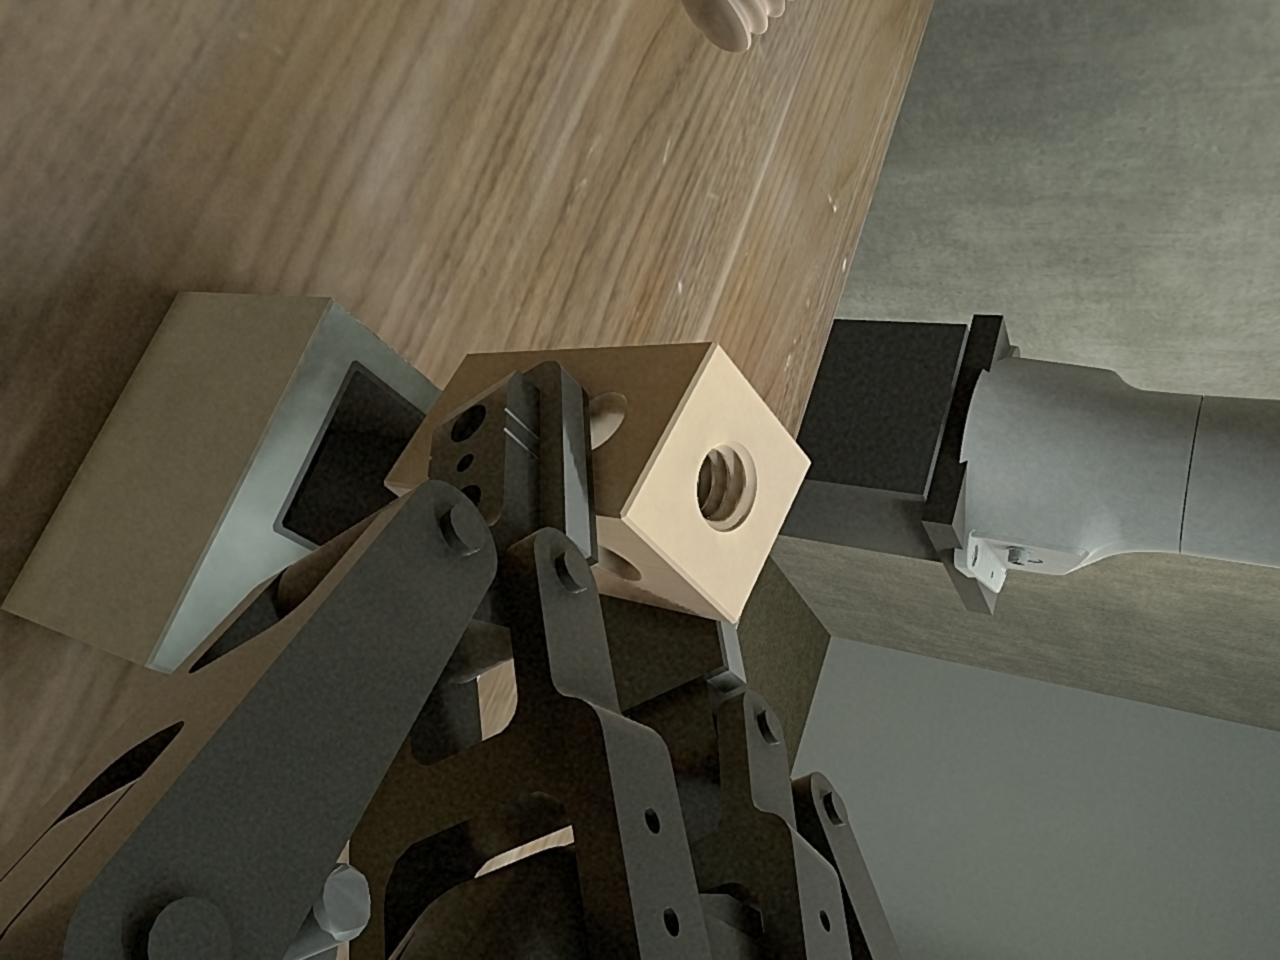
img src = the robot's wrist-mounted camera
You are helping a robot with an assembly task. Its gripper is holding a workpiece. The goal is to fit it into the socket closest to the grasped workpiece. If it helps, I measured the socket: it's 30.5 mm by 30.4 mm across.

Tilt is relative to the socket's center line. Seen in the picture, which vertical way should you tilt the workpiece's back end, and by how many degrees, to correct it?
Down, 2°
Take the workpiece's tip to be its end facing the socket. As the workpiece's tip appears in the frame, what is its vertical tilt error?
Tip tilted down
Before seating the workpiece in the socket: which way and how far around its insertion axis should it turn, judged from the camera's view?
counterclockwise 8°
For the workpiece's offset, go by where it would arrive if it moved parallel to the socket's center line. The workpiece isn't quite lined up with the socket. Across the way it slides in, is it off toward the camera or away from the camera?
away
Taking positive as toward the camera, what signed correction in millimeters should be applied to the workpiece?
+12.9 mm
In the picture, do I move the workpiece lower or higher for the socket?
Move it lower in the picture.
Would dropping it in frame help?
Yes
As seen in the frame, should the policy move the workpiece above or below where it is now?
Below
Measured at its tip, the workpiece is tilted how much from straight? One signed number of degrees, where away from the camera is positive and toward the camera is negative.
+14°
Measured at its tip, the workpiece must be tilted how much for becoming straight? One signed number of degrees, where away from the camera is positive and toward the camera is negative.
-14°
